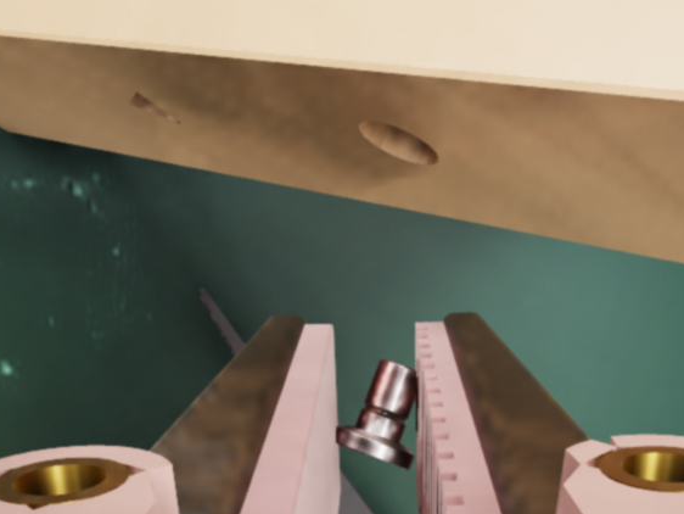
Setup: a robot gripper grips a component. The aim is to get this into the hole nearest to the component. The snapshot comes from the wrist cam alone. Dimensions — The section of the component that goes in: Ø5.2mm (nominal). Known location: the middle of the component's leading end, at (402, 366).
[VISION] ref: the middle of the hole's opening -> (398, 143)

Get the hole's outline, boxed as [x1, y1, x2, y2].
[359, 120, 438, 164]

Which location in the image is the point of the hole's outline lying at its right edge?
(438, 160)

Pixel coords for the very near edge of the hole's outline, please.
(402, 129)

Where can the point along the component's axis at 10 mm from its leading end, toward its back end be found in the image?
(370, 453)

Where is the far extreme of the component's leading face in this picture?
(400, 368)

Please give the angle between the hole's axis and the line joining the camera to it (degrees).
73°

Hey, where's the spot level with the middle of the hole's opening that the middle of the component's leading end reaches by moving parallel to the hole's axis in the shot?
(479, 168)

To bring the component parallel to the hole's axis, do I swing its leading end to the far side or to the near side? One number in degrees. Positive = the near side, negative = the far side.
-2

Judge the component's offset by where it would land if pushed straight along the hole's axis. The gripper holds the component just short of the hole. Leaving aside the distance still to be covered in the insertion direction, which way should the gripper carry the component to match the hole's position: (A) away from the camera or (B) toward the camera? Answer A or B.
A

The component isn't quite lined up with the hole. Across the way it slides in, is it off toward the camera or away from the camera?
toward

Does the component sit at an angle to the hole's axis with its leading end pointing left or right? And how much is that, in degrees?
Left, 1°
